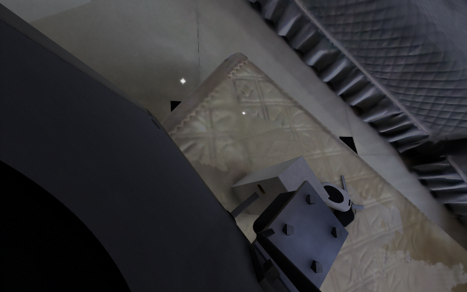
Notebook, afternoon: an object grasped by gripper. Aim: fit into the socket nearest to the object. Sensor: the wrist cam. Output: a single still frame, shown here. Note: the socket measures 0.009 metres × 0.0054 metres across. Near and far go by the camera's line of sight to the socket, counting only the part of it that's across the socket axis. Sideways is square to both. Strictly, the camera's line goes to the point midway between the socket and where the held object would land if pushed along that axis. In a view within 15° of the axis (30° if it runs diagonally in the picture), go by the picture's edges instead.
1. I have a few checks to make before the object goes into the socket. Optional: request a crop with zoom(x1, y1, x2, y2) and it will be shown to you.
zoom(190, 140, 290, 240)
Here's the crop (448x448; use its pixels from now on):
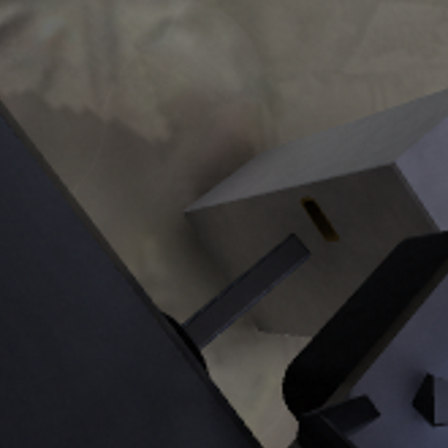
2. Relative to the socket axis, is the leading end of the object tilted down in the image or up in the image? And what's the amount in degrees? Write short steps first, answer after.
Leading end at (302, 243)
20 mm back along its center line: (229, 305)
If it were straight, that would be at (231, 304)
The difference has a component of 0.1 px down in the image
At about 5.27 px/mm, that's 0.1 / 5.27 = 0.0 mm
Its rear end leans asin(0.0 / 20) = 0° that way
=> 0°
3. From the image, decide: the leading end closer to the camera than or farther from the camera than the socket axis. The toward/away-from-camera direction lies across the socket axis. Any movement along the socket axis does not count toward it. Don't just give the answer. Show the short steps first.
Leading end at (302, 243), socket at (319, 219)
Gap along the axis ≈ 5.0 mm
Pushed straight in, it lands at (318, 229)
Its miss has a component of 7.1 px farther from the camera
Scale that way ≈ 2.08 px/mm
Offset = 7.1 / 2.08 = 3.4 mm
=> farther
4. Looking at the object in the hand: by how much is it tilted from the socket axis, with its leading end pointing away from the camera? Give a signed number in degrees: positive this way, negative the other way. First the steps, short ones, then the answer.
If it were straight, the object would be seen about 66° from end-on
It's seen about 71° from end-on
Its rear end leans 71 - 66 = 5° farther from the camera, so its leading end points closer to the camera
=> -5
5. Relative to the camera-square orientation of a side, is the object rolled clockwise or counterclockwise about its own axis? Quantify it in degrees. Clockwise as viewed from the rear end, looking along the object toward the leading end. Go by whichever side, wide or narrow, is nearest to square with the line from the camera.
Can't tell exactly from this view: somewhere between 26° clockwise and 16° counterclockwise. A closer look or another angle would help.
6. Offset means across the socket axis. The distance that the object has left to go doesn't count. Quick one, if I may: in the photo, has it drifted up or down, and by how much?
Down, 1.5 mm
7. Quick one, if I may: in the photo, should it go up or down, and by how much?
Up, 1.5 mm
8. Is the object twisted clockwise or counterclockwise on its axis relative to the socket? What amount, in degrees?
Can't tell exactly from this view: probably between 9° clockwise and 34° counterclockwise. I'd look again from closer, or from another side.
